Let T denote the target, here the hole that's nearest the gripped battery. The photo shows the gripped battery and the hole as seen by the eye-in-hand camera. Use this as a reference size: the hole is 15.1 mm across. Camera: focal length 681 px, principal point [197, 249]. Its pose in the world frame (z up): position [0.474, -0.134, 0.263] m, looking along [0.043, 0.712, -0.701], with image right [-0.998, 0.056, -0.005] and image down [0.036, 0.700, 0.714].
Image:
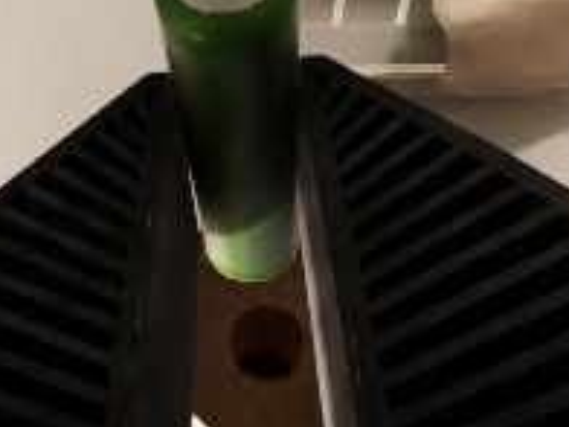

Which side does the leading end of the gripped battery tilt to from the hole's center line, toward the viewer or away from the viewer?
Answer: Toward

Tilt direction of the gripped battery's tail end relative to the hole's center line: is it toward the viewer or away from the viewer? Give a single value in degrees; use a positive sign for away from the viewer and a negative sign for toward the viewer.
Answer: 5

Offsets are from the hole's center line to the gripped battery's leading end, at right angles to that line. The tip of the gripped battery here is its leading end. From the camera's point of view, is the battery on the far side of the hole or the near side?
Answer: The far side

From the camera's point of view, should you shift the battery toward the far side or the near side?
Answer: The near side

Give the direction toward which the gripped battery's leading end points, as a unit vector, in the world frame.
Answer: [-0.06, 0.97, -0.24]

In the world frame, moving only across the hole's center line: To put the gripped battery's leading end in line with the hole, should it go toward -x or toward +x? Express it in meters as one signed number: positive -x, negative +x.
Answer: 0.003

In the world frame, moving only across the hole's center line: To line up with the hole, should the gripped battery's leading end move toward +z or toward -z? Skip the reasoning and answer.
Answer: +z

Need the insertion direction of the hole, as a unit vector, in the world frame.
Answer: [0.00, 0.95, -0.32]

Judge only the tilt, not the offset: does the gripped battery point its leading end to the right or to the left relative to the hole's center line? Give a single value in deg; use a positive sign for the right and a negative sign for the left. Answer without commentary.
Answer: 4
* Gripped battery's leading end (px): [251, 244]
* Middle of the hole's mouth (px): [266, 341]
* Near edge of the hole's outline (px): [264, 379]
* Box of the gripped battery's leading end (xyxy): [207, 207, 297, 284]
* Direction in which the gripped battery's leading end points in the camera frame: [0.12, 0.51, 0.85]
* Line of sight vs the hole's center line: 18°
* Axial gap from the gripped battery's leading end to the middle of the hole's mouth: 0.034 m
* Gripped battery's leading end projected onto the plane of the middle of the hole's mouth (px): [248, 318]
